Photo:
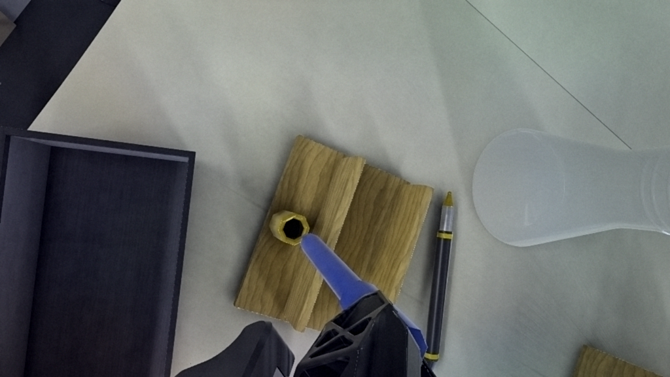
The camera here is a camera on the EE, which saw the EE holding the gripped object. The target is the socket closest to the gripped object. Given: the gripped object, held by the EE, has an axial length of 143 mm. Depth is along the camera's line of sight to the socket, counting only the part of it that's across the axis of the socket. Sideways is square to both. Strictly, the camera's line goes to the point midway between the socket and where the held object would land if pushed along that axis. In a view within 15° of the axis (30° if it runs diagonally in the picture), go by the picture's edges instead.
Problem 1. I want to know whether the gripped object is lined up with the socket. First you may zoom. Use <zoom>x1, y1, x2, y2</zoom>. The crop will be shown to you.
<zoom>250, 200, 350, 300</zoom>
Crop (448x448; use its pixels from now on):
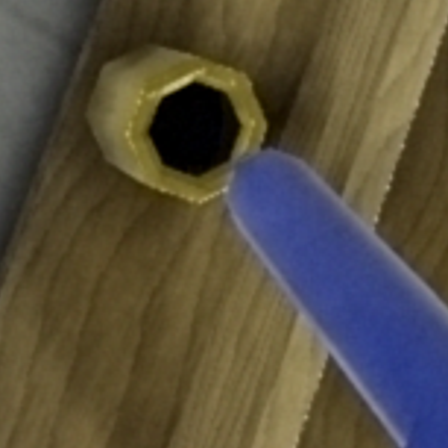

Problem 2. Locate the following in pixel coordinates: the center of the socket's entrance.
[197, 129]

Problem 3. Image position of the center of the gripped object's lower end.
[245, 164]

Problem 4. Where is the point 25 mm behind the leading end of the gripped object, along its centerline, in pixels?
[288, 214]

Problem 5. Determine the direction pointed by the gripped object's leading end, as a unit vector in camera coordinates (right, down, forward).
[-0.26, -0.12, 0.96]

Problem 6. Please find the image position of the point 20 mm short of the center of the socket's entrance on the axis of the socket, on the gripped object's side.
[237, 148]

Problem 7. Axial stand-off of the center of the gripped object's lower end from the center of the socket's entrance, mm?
Unclear when looking along the axis: about 0 to 22 mm. A look from the side would help.

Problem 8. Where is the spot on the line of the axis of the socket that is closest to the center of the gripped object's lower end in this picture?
[203, 132]

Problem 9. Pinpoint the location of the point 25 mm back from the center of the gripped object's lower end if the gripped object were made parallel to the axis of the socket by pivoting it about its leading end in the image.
[301, 191]

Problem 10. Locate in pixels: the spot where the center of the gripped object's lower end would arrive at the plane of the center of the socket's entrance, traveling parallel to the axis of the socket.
[239, 161]

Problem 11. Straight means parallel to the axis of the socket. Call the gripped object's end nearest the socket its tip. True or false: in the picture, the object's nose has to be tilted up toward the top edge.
False

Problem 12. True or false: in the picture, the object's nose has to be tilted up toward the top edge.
False

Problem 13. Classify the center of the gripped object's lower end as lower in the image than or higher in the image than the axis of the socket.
Lower

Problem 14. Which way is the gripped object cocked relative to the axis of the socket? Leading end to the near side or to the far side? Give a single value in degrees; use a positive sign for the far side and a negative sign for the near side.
+1

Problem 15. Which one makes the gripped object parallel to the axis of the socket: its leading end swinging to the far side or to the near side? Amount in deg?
Near side, 1°

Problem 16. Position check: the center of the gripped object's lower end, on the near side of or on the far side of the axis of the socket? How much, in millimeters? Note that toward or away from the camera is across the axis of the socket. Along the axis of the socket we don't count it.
Far side, 6.7 mm

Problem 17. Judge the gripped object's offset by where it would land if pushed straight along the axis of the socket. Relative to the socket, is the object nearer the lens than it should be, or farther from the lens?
Farther
